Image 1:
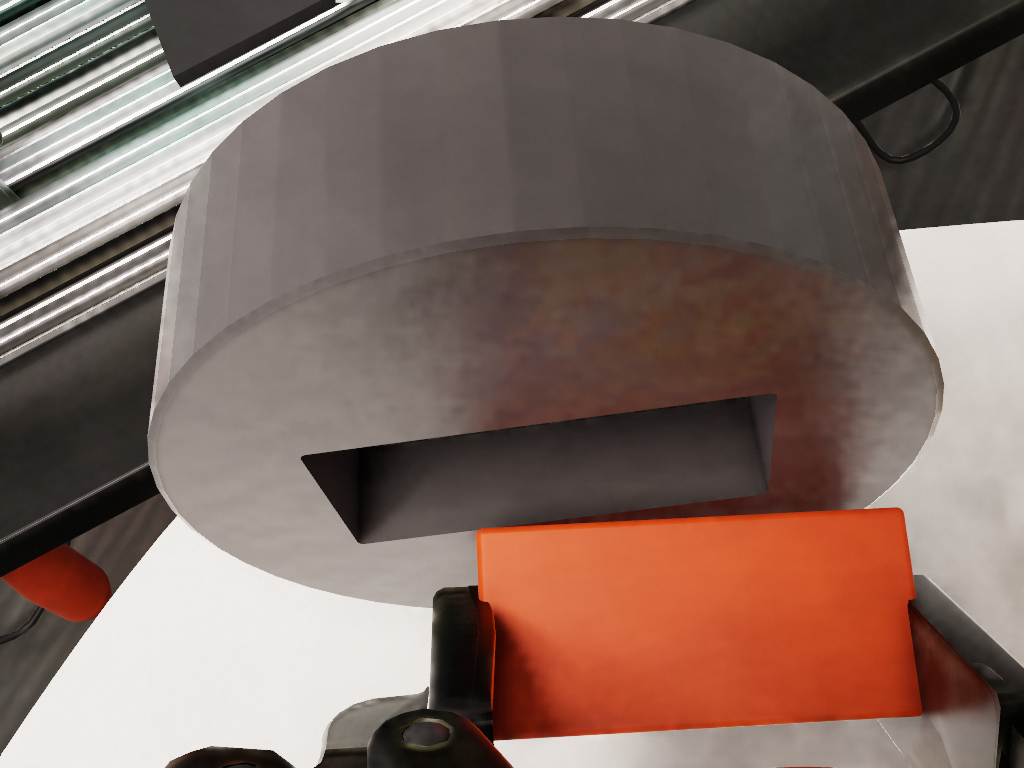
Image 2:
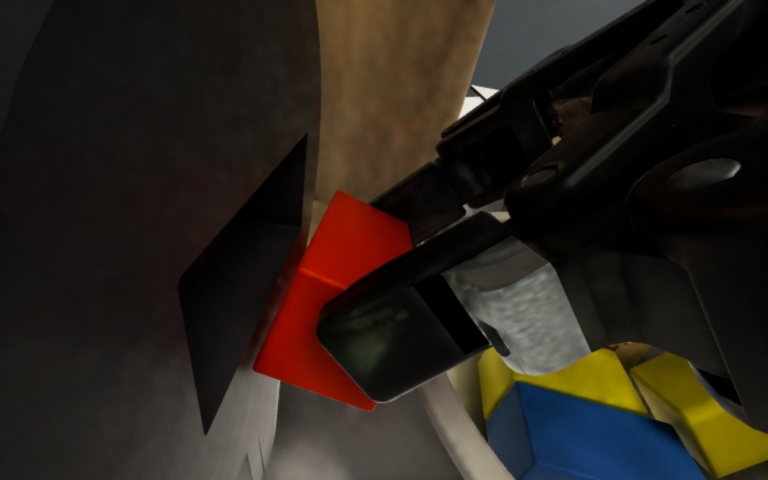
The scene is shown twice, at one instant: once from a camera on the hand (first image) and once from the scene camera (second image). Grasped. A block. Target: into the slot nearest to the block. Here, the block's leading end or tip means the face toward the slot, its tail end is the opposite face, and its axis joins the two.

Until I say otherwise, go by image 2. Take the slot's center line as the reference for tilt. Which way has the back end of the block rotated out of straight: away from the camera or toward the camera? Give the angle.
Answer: Away from the camera, 6.9°
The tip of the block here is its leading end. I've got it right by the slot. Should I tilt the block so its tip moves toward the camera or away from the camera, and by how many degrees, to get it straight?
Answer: Tip away from the camera, 6.9°
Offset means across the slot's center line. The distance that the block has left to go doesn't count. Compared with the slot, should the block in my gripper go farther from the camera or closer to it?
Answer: It should go closer to the camera.
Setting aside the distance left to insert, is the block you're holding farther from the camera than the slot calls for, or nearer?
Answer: Farther
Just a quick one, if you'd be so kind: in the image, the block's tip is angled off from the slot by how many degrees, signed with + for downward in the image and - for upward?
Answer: -14.5°
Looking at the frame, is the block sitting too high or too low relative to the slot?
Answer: Too low
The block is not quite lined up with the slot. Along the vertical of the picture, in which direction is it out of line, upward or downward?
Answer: Downward
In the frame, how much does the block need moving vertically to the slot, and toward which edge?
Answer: 2.2 mm, toward the top edge
